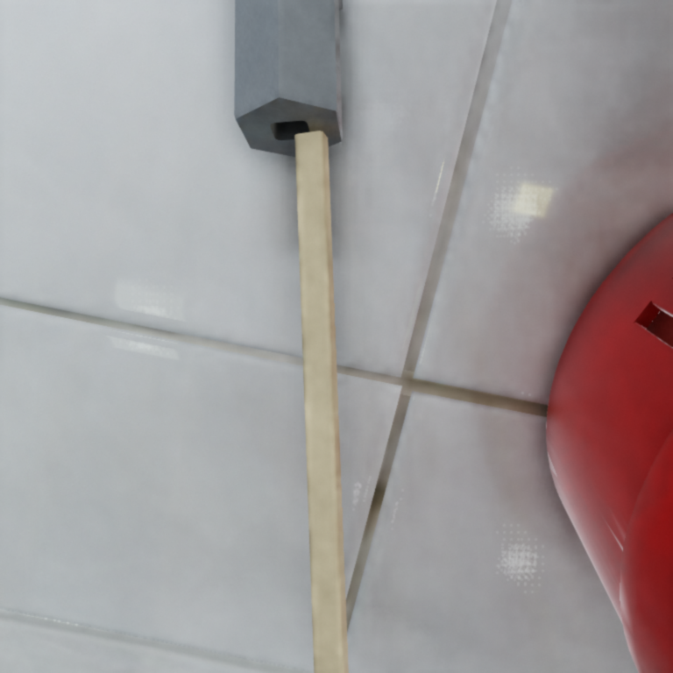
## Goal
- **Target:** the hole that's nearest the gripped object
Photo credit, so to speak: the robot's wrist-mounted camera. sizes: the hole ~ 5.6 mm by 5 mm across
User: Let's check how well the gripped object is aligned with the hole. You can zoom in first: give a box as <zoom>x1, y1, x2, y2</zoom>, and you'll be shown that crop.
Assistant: <zoom>160, 80, 400, 320</zoom>
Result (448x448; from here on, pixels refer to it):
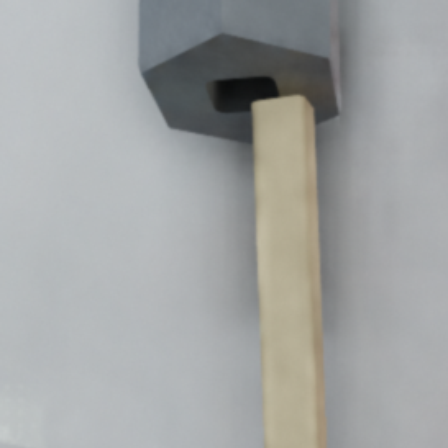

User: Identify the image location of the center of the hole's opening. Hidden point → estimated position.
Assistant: [244, 95]

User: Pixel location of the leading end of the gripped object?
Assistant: [283, 106]

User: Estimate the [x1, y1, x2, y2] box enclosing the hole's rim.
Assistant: [202, 75, 283, 113]

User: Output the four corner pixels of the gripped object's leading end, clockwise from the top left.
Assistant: [249, 101], [302, 94], [316, 111], [264, 118]

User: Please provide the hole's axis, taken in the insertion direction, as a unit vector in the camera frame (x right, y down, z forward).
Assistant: [-0.02, -0.99, 0.15]

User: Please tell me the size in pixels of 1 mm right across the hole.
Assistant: 12.5

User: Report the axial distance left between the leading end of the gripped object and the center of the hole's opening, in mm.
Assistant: 1 mm

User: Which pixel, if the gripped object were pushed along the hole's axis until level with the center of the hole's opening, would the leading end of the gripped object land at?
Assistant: [282, 93]

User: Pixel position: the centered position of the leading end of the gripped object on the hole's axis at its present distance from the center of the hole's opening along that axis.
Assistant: [244, 109]

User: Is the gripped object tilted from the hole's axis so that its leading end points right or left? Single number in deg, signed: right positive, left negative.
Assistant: -1

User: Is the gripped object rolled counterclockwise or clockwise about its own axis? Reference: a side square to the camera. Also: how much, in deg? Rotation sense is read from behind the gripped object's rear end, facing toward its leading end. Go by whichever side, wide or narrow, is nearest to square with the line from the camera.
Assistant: counterclockwise, 17 degrees

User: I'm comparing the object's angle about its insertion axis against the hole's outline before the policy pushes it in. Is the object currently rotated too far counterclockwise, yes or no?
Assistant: Yes.

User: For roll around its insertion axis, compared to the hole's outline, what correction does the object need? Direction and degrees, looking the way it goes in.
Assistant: Clockwise 9°

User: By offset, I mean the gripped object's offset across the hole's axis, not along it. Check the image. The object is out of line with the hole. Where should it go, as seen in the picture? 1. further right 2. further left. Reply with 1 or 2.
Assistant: 2

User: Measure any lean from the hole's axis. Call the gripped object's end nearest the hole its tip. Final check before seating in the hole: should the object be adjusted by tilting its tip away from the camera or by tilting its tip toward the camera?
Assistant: It should be adjusted by tilting its tip 9° away from the camera.

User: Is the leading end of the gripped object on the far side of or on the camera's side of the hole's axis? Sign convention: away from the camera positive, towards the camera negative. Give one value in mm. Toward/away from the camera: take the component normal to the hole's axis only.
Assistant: 0
